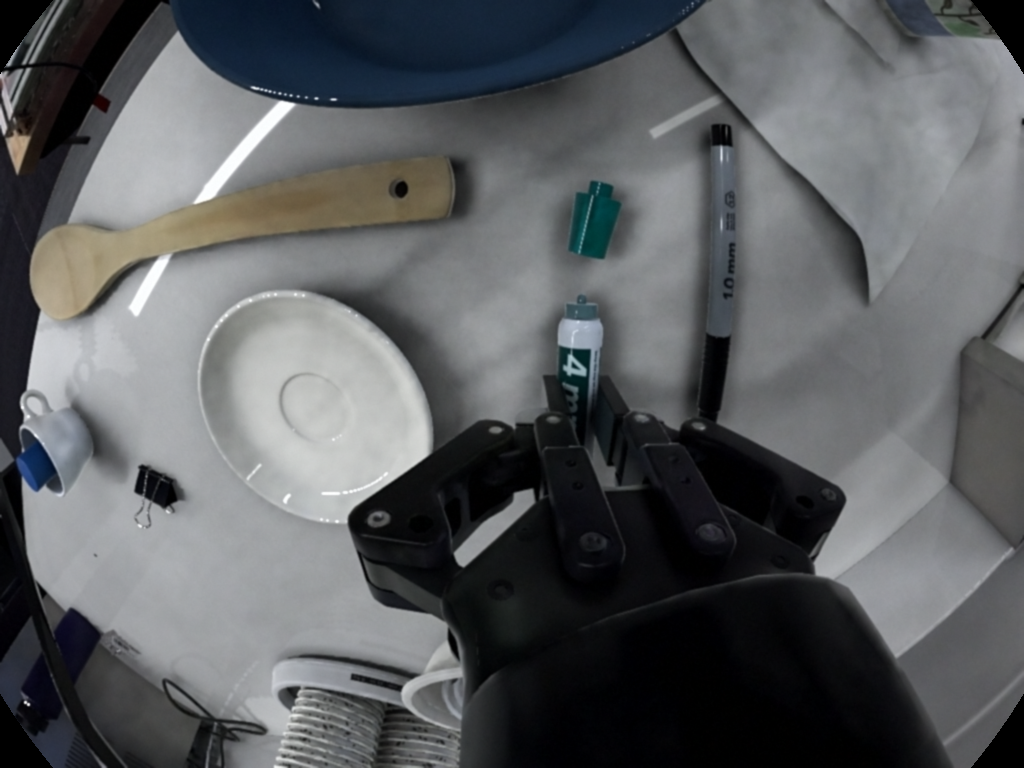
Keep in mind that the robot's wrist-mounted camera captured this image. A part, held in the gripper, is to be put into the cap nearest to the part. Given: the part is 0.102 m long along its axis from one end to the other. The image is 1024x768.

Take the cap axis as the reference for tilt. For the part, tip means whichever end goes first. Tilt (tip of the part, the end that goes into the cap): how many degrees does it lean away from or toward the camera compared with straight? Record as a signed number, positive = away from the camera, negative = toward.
6.6°
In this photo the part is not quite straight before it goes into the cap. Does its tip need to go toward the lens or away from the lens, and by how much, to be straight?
Toward the lens, 6.6°
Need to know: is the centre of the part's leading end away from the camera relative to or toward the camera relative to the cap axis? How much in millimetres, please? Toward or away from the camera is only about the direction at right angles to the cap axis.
Can't tell exactly from this view: somewhere between 5.0 mm toward and 14.0 mm away. A closer look or another angle would help.
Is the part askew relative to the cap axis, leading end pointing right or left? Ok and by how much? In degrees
Left, 11.5°
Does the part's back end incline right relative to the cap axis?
Yes
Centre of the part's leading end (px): (581, 294)
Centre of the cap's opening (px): (586, 254)
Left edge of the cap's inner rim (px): (568, 250)
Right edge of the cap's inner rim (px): (603, 258)
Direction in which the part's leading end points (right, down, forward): [0.01, -0.96, -0.28]
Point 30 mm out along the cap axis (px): (568, 328)
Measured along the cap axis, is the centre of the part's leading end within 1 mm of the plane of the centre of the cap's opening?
No
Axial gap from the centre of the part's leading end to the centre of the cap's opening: 15.4 mm
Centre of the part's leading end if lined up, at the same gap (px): (577, 293)
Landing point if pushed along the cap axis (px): (591, 255)
